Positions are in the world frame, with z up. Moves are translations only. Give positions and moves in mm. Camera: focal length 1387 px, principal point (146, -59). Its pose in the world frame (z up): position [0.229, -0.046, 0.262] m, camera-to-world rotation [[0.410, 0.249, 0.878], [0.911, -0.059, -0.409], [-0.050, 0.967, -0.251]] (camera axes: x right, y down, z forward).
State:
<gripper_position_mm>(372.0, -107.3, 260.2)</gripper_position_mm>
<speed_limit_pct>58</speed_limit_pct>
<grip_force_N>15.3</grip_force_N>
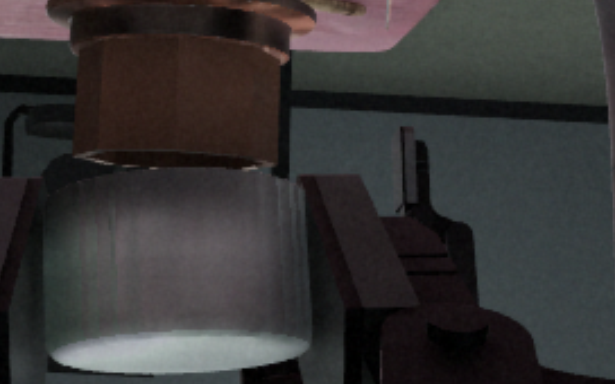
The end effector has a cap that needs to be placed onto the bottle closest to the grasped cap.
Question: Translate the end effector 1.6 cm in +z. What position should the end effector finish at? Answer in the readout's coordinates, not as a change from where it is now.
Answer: (372.0, -107.3, 276.2)
